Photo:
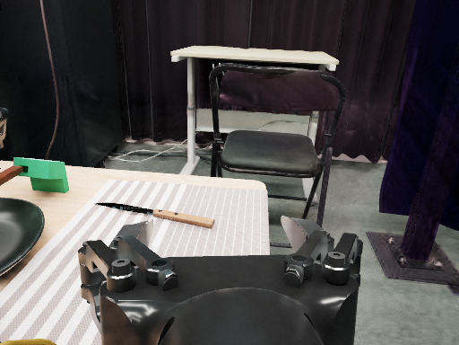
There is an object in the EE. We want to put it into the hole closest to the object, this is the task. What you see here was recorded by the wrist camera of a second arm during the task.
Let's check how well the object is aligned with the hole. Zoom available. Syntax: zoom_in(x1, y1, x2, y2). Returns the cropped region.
zoom_in(0, 120, 100, 220)
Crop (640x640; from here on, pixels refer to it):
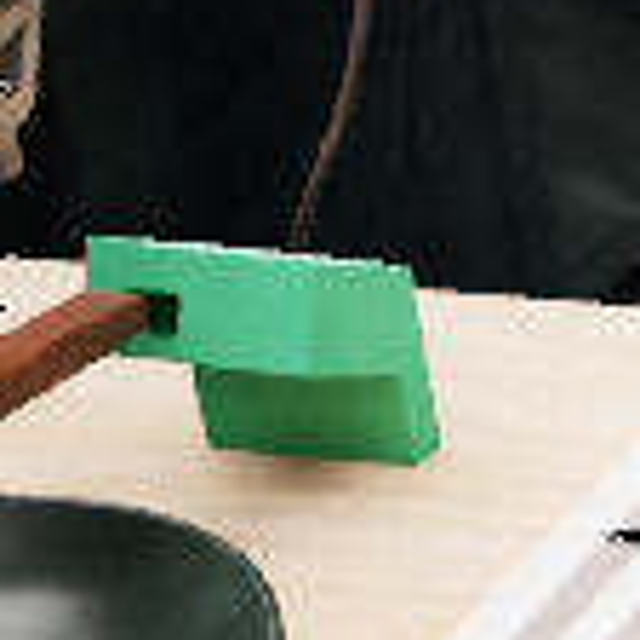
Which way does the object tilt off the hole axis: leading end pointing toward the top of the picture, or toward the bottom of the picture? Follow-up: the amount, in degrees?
Up, 20 degrees
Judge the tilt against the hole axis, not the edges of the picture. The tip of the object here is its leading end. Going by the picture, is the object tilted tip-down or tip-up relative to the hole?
tip-up
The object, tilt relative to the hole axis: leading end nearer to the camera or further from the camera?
Further
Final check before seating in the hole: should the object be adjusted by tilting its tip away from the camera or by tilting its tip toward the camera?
It should be adjusted by tilting its tip 6° toward the camera.
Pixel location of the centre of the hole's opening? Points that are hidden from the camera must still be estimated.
(146, 312)
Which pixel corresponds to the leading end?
(111, 310)
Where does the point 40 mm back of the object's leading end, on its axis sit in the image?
(11, 369)
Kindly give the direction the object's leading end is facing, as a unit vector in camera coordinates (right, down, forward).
[-0.03, -0.34, 0.94]
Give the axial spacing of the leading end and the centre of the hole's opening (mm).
12.0 mm
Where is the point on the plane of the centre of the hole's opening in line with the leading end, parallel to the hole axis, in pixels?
(145, 310)
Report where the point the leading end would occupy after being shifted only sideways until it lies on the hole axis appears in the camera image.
(112, 312)
